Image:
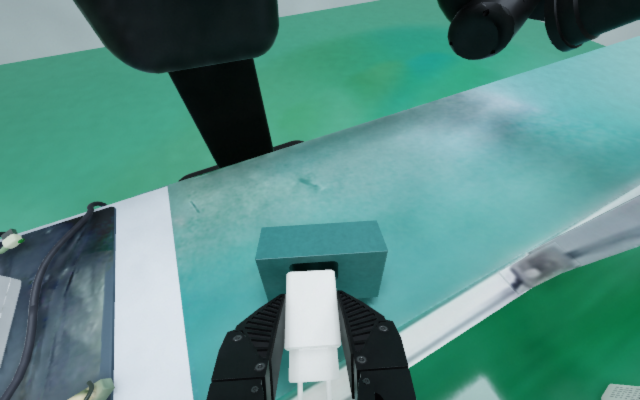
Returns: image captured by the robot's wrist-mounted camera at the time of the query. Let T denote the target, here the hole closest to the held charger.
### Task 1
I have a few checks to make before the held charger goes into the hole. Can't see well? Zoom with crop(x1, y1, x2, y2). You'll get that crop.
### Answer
crop(200, 190, 410, 400)
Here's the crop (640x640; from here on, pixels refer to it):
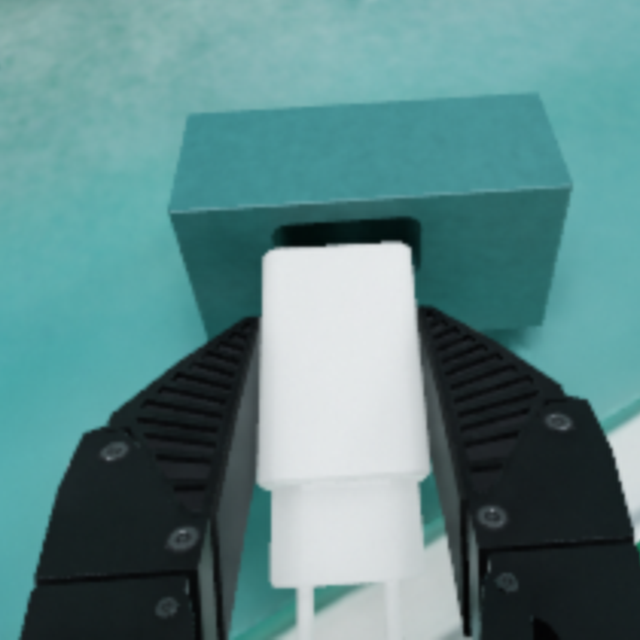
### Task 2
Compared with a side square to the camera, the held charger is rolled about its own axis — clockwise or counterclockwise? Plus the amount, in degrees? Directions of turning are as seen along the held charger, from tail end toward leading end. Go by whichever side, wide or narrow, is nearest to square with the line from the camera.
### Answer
Counterclockwise, 0.9°
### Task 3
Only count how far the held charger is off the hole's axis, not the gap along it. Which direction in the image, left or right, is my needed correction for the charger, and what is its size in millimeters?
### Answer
Right, 3.1 mm
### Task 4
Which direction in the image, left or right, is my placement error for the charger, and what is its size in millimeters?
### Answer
Left, 3.1 mm
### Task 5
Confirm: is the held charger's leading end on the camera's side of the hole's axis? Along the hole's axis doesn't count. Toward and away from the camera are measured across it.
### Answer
Yes
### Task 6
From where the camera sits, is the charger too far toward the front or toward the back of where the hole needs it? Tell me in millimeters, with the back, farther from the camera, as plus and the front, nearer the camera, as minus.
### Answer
-2.9 mm
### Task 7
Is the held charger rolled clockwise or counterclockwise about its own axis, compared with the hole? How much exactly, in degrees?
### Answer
Clockwise, 1.2°
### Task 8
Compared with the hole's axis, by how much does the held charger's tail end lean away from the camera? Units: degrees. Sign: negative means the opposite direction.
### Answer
18.0
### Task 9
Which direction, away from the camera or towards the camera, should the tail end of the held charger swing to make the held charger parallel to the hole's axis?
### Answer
Towards
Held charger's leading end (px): [337, 258]
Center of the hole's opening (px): [348, 251]
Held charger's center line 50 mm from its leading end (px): [344, 472]
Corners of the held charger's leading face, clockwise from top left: [261, 247], [410, 239], [405, 268], [271, 276]
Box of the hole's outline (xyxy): [270, 215, 422, 284]
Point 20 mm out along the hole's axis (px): [351, 316]
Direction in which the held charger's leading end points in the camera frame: [-0.06, -0.81, 0.58]
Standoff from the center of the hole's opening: 4.3 mm
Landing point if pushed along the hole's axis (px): [337, 245]
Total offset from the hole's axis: 4.3 mm
